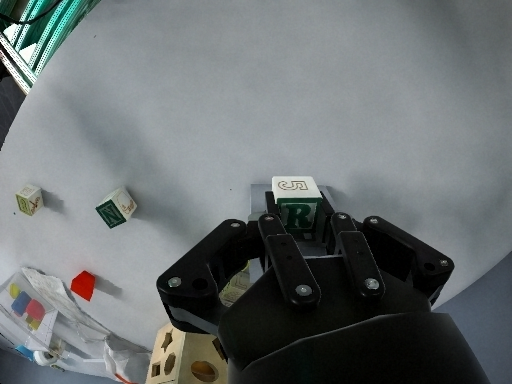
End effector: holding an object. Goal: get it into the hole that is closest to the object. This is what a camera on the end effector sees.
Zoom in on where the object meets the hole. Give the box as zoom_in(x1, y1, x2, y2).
zoom_in(230, 150, 330, 250)
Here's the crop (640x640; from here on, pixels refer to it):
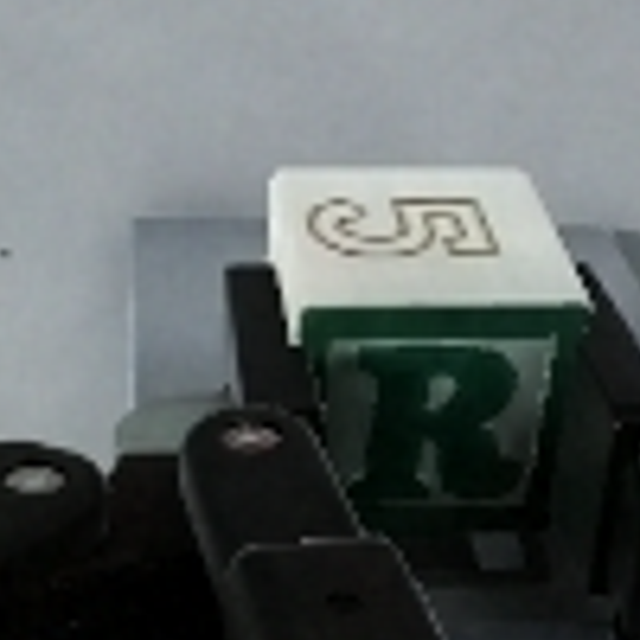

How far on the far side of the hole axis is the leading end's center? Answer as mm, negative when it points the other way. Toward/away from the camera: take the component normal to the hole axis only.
+1.7

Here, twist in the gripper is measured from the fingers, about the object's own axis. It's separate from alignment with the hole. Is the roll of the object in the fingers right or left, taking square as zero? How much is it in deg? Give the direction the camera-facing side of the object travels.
0°

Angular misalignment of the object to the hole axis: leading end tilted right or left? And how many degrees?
Right, 1°

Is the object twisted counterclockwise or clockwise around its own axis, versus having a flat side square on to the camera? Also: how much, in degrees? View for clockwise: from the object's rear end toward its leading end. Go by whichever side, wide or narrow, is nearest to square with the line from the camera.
Counterclockwise, 12°

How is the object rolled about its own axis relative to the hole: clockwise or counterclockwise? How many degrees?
0°
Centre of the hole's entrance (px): (371, 485)
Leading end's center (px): (399, 456)
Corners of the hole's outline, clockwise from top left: (231, 410), (475, 412), (526, 568), (247, 570)
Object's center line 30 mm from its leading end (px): (422, 231)
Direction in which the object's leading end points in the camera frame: [0.00, 0.87, 0.50]
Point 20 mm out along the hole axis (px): (389, 340)
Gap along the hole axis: 3.4 mm
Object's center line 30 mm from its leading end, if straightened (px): (429, 228)
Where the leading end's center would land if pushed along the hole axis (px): (395, 480)
